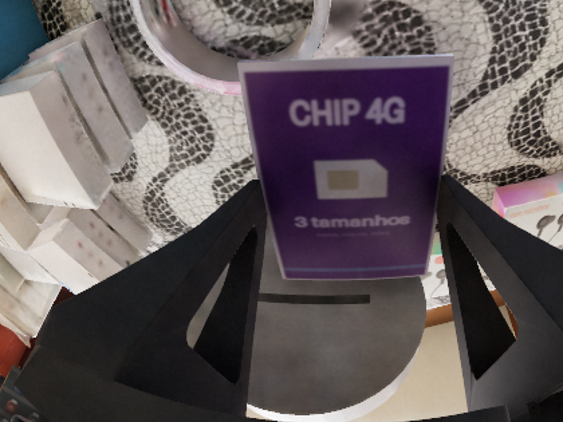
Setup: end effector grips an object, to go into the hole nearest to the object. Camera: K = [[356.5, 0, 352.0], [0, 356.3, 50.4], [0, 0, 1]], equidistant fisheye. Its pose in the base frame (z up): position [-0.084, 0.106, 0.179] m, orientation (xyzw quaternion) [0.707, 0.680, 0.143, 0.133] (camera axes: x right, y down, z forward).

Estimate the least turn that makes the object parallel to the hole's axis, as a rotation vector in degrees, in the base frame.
[0, 4, 0]

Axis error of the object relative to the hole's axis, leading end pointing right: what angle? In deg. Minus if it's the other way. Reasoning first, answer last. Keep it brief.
Leading end at [354, 278]
50 mm back along its center line: [350, 185]
If it were straight, that would be at [349, 193]
The difference has a component of 2.9 px right
At about 3.29 px/mm, that's 2.9 / 3.29 = 0.9 mm
Its rear end leans asin(0.9 / 50) = 1° that way, so its leading end points left
Final answer: -1

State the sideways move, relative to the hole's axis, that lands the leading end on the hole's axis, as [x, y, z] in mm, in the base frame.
[0.0, -23.9, 0.5]

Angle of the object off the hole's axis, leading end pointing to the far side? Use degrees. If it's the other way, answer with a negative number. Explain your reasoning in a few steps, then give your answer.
Leading end at [354, 278]
50 mm back along its center line: [350, 185]
If it were straight, that would be at [349, 193]
The difference has a component of 8.3 px to the far side
At about 2.3 px/mm, that's 8.3 / 2.3 = 3.6 mm
Its rear end leans asin(3.6 / 50) = 4° that way, so its leading end points to the near side
Final answer: -4
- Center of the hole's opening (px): [300, 299]
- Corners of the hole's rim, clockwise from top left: [235, 290], [369, 294], [370, 303], [233, 298]
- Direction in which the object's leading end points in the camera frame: [0.03, 0.95, 0.31]
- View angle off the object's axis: 35 degrees
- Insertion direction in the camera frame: [0.03, 0.92, 0.38]
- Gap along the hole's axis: 17.9 mm
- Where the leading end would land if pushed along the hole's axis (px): [356, 298]
